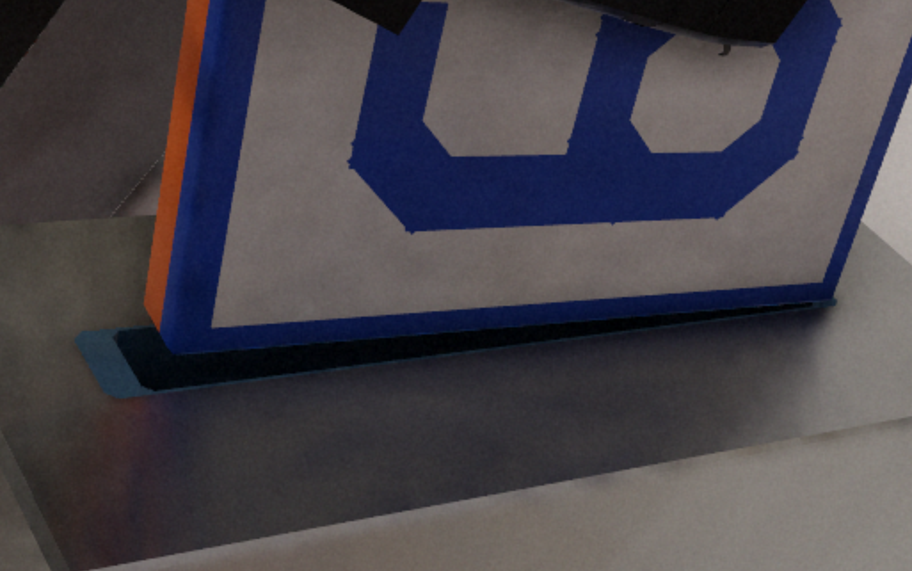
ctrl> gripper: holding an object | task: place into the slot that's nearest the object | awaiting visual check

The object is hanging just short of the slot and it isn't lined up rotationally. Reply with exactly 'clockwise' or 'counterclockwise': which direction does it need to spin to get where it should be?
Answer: counterclockwise
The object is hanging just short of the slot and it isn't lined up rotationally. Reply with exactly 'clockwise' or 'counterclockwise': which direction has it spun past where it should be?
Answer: clockwise
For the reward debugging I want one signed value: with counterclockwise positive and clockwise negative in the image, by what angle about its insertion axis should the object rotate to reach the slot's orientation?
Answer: 2°
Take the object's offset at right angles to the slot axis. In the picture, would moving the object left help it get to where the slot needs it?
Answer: Yes
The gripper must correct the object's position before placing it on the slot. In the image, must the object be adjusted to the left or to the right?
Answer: To the left
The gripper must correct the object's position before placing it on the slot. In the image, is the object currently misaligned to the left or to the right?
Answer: To the right
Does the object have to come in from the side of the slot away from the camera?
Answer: Yes
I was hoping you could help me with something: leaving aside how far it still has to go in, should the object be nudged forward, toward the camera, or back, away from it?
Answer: forward
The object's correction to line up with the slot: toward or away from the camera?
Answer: Toward
